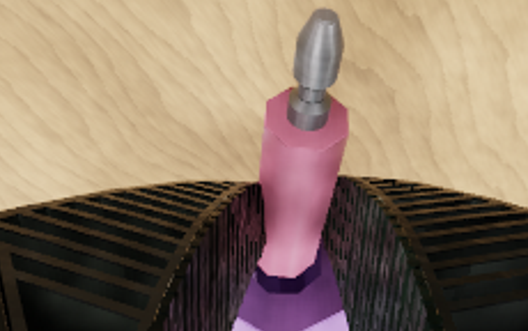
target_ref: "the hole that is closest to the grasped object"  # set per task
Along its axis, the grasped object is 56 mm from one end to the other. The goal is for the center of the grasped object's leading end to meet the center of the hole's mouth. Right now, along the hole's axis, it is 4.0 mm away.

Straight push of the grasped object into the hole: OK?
No. Swing the grasped object's back end 8° left and 4° away from the camera, pivoting on its leading end. Then push it straight in.
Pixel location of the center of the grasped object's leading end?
(283, 248)
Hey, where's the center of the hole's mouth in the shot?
(285, 261)
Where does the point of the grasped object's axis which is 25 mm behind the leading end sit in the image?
(297, 171)
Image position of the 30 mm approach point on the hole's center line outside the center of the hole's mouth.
(274, 160)
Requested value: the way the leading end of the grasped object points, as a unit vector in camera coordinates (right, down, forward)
[-0.10, 0.60, 0.79]
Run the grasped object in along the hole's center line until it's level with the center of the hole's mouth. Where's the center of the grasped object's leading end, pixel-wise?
(284, 260)
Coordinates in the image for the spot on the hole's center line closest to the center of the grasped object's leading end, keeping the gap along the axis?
(283, 250)
